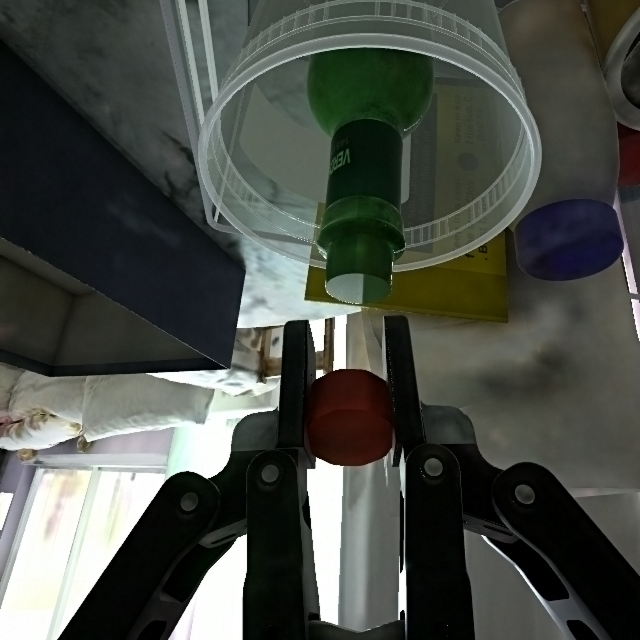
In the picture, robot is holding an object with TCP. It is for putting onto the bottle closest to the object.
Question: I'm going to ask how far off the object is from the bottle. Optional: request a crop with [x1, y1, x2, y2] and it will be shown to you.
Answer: [180, 200, 490, 510]
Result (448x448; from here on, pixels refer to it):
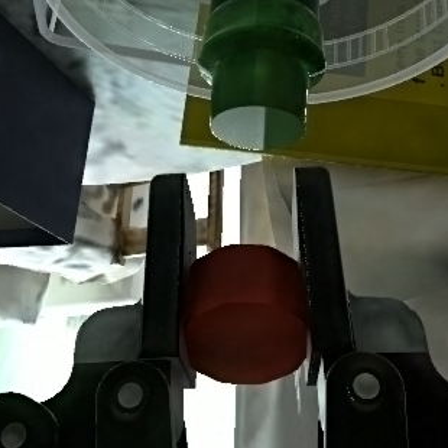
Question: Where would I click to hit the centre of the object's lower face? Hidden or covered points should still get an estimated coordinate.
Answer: (244, 286)
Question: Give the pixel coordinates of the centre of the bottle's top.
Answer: (257, 129)
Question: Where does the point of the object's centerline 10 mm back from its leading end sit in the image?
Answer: (245, 327)
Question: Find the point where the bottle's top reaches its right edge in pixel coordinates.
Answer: (306, 132)
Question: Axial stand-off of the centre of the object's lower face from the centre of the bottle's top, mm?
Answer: 33 mm
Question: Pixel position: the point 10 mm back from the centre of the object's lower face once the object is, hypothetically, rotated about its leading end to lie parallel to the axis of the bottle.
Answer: (241, 338)
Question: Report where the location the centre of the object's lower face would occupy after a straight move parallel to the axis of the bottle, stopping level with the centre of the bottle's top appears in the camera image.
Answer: (254, 133)
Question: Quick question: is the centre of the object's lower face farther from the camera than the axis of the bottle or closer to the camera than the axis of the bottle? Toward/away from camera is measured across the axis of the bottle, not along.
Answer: farther
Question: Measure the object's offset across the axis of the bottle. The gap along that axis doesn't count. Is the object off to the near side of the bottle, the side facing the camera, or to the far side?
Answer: far
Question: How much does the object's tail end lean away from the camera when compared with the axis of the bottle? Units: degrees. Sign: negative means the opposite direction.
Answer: -30.0
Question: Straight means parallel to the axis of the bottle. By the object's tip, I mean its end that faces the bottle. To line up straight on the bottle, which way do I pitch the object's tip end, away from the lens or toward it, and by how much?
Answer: Toward the lens, 30.0°
